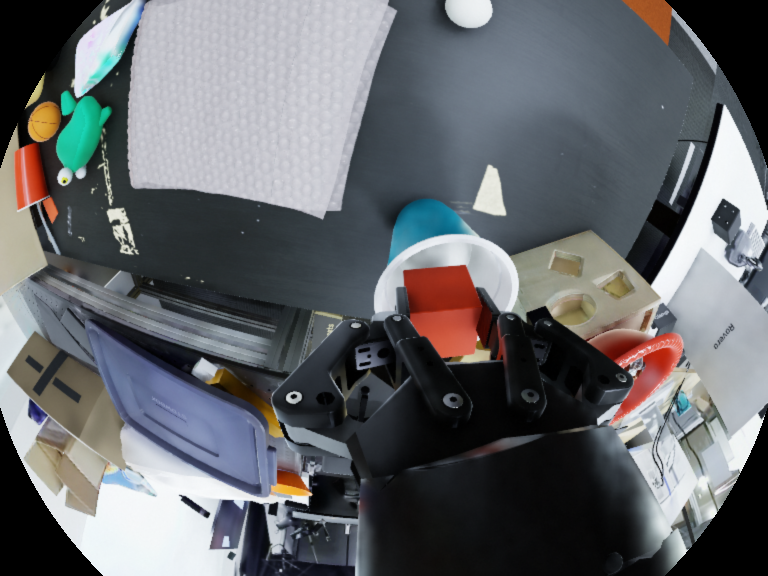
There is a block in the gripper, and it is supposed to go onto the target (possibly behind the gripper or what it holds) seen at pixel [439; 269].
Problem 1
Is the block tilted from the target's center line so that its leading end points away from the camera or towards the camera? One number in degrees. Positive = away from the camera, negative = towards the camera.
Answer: 0
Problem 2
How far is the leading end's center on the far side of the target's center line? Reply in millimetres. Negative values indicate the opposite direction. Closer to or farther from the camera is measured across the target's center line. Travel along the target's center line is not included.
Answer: 1.2
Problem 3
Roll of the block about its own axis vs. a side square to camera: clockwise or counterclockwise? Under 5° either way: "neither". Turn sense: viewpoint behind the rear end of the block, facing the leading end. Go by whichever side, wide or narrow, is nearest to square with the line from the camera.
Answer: clockwise
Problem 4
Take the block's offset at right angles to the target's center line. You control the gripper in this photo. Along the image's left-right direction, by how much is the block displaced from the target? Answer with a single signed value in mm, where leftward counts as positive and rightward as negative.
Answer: +8.2 mm
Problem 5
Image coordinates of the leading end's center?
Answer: (435, 291)
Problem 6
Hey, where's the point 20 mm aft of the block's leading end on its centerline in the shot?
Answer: (438, 310)
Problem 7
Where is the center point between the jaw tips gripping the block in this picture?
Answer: (439, 300)
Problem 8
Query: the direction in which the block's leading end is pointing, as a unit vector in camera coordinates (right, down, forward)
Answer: [0.01, -0.61, 0.79]
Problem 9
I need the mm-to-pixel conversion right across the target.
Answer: 1.3
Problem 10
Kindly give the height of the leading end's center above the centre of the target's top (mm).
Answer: 24.1
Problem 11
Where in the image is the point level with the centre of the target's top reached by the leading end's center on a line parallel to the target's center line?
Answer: (430, 273)
